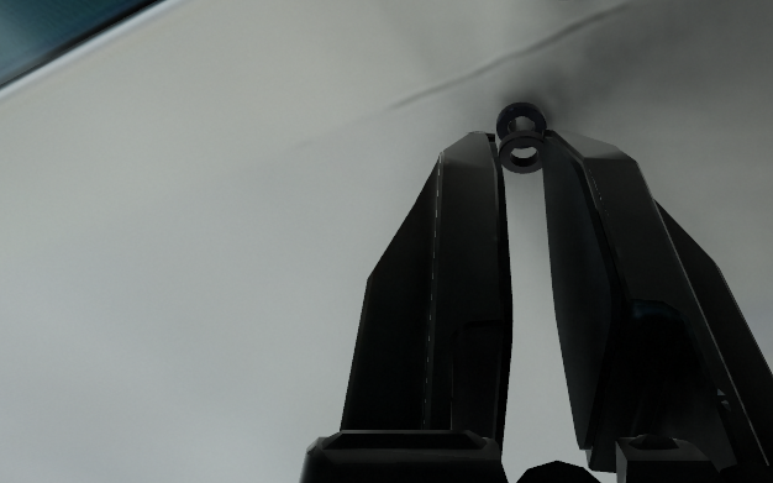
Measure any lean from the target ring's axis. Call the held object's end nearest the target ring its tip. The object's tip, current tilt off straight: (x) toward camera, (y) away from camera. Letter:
x
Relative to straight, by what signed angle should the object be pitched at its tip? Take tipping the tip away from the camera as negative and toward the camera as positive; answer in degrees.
-9°
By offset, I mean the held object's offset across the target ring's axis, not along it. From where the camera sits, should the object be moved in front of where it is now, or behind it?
in front
